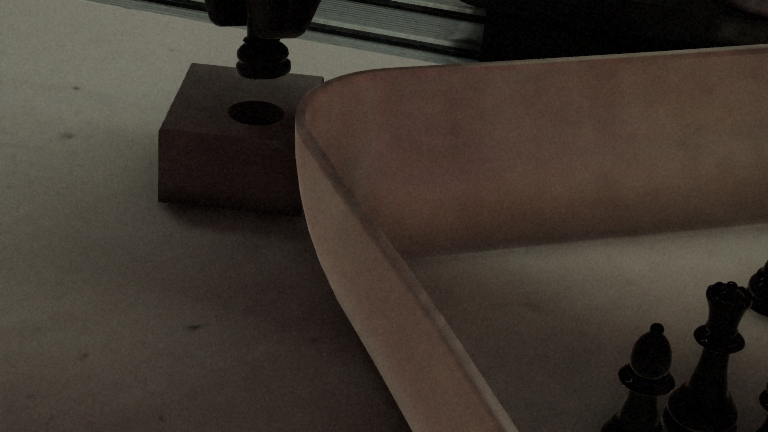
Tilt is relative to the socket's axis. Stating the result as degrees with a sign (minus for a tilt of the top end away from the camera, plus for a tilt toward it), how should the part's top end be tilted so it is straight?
+5°
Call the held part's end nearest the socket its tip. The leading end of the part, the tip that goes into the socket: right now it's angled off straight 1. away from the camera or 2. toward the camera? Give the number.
2
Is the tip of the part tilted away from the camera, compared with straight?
No
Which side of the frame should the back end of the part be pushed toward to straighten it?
Right
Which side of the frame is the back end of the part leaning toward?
Left
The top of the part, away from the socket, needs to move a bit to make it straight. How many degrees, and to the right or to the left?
6° to the right
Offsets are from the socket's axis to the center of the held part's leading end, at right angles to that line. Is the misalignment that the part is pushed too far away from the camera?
Yes
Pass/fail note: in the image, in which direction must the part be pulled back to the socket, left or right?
Left
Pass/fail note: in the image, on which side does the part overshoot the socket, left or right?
Right
